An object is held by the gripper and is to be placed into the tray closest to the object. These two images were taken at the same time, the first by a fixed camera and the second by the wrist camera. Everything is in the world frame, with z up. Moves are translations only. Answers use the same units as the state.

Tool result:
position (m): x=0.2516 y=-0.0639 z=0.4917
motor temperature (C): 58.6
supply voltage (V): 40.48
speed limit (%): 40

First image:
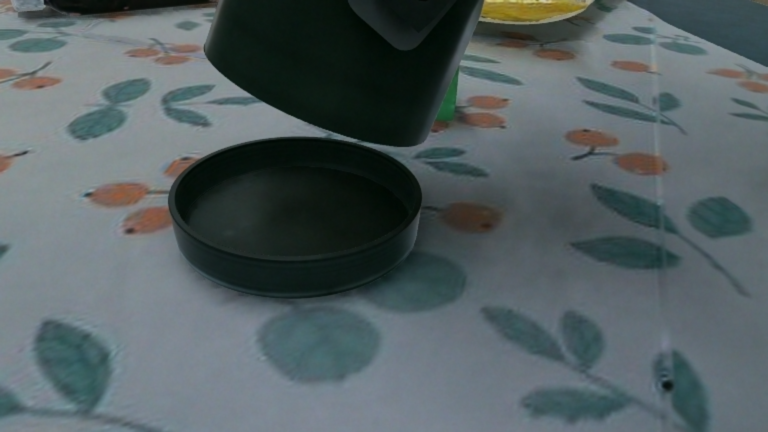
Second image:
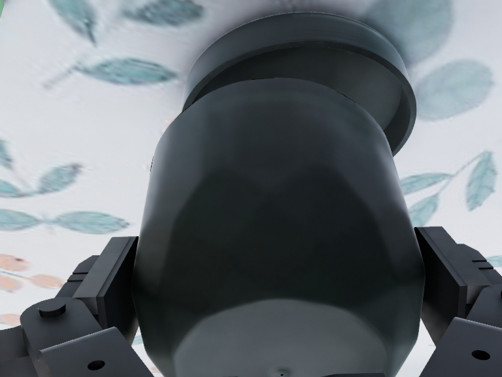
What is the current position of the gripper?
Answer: x=0.2516 y=-0.0639 z=0.4917

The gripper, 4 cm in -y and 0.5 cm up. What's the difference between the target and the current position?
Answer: x=0.0000 y=-0.0400 z=0.0050

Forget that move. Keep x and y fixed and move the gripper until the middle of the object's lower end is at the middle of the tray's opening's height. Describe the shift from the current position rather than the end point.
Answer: x=0.0000 y=0.0000 z=-0.0310
